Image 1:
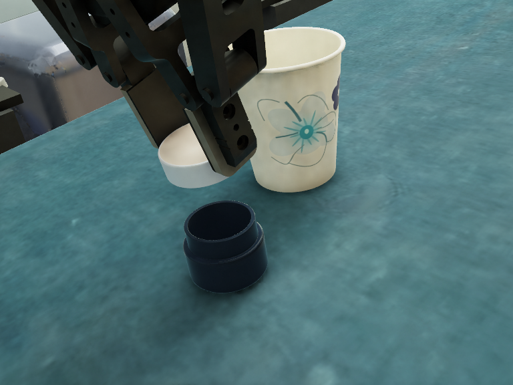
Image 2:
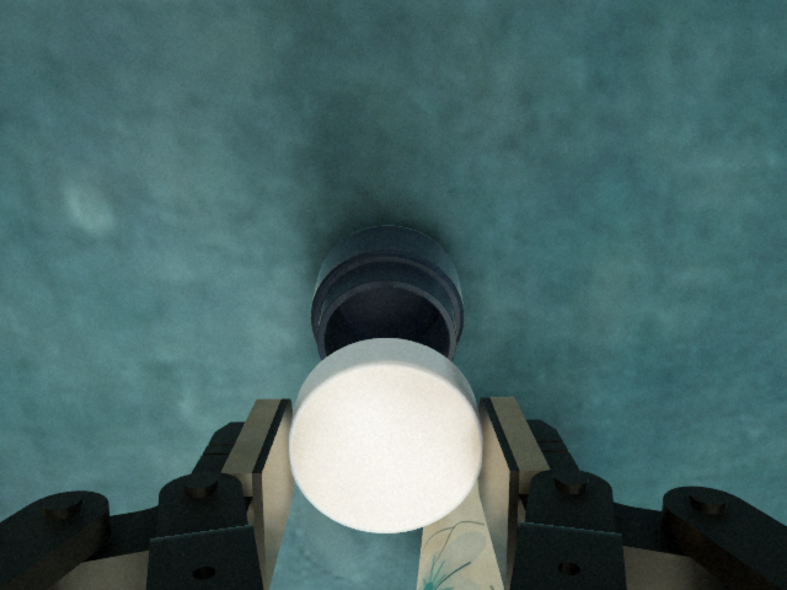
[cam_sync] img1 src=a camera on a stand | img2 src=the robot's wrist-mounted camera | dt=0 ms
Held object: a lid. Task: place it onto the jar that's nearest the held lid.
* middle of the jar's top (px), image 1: (219, 220)
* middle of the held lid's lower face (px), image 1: (207, 161)
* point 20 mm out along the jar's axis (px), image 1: (212, 186)
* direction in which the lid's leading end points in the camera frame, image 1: [0.24, 0.78, 0.58]
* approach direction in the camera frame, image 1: [0.14, 0.84, 0.53]
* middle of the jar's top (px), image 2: (386, 342)
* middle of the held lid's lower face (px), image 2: (386, 422)
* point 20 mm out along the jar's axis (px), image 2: (385, 386)
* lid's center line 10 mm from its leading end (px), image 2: (386, 446)
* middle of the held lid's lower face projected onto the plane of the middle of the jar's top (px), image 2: (388, 343)
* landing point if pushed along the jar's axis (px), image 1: (219, 219)
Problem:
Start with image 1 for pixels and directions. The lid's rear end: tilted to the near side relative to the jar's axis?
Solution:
yes
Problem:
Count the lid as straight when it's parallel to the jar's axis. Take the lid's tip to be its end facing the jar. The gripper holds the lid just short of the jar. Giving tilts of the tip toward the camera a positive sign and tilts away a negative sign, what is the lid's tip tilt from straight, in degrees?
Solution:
-4°
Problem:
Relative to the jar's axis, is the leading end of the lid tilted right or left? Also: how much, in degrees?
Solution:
7° right
